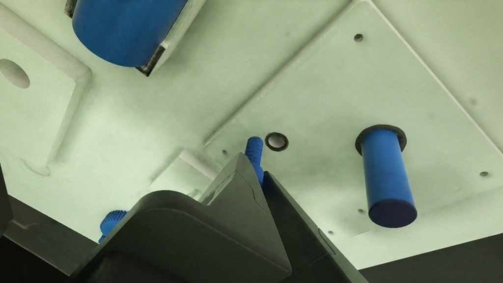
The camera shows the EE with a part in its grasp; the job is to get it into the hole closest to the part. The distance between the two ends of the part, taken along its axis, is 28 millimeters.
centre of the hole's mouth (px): (276, 142)

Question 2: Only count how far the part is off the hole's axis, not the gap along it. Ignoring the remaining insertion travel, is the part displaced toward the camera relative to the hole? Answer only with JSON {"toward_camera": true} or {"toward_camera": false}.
{"toward_camera": true}

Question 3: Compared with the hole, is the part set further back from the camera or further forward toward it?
Further forward
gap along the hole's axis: 7.8 mm

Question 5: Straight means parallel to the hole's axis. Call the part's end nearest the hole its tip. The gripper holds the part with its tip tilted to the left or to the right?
The tip is tilted to the left.

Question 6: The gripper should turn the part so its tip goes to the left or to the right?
So the tip goes to the right.
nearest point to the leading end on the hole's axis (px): (273, 151)
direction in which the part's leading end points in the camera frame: [0.13, -0.64, 0.76]
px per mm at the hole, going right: 1.9
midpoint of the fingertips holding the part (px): (252, 169)
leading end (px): (255, 142)
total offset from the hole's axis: 10.5 mm
